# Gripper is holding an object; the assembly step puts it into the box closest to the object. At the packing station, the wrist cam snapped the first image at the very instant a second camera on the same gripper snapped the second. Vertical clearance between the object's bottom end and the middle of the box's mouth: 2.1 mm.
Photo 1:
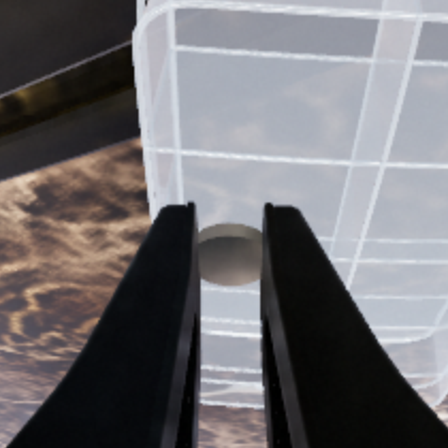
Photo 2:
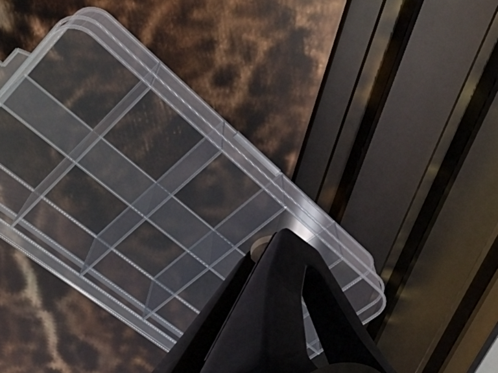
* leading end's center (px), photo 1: [230, 243]
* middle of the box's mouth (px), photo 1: [253, 292]
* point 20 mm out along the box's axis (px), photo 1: [245, 400]
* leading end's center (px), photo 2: [271, 247]
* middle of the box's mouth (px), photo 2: [214, 212]
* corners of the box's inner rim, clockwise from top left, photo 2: [147, 218], [221, 152], [283, 207], [209, 265]
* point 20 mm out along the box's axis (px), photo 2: [210, 256]
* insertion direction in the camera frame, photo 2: [0.01, -0.51, 0.86]
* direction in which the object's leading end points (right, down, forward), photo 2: [-0.04, -0.63, 0.78]
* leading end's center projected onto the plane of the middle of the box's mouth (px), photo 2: [270, 243]
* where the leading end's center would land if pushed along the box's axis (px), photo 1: [231, 231]
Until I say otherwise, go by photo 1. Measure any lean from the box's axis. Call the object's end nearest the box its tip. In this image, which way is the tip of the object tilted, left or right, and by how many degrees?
Left, 4 degrees
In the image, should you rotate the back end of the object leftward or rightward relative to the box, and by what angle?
Leftward, 4°
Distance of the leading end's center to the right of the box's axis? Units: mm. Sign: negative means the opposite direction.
-4.2
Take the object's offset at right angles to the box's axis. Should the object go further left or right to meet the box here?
right
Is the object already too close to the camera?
Yes
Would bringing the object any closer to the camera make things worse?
Yes
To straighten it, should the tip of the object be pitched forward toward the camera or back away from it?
The tip should be pitched forward toward the camera.
